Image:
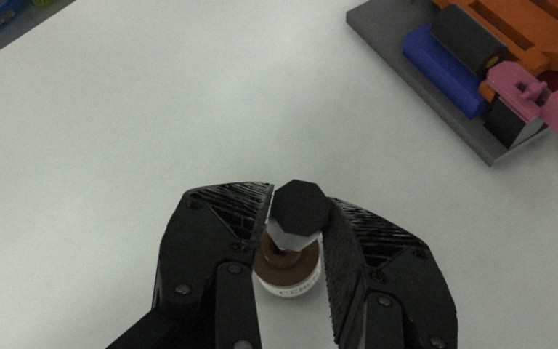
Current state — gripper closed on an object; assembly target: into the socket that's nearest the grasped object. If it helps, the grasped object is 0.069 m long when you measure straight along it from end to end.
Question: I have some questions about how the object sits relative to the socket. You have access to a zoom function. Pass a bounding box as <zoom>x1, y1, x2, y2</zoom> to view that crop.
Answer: <zoom>230, 200, 330, 300</zoom>
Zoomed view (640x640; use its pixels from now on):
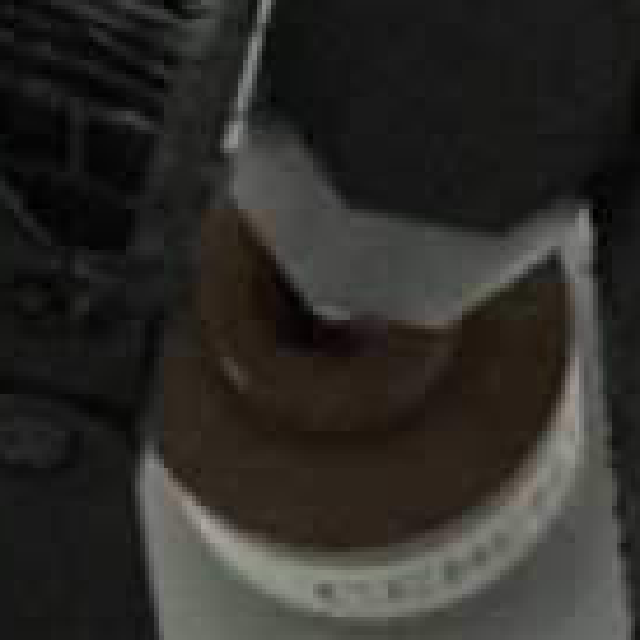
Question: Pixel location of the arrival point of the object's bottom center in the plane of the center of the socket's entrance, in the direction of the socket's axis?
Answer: (334, 302)
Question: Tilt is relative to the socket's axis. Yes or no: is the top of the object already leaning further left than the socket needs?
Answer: no
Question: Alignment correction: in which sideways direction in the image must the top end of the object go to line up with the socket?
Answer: Left
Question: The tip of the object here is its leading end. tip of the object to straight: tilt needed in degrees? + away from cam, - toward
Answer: -9°
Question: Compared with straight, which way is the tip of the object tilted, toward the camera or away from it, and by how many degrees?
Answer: Away from the camera, 9°
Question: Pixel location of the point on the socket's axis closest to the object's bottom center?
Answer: (326, 269)
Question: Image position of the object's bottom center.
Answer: (333, 299)
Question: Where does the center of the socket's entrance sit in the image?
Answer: (327, 273)
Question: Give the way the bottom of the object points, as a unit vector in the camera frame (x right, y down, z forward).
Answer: [-0.10, 0.37, 0.92]
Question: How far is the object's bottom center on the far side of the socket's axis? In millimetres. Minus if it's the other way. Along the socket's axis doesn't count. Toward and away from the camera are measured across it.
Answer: -2.6
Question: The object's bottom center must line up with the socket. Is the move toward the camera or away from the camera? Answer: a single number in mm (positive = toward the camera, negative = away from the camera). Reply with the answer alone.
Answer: -2.6
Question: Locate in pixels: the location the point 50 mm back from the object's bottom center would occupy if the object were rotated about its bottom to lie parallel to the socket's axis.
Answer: (254, 60)
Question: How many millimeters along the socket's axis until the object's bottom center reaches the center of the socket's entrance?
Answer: 0.8 mm
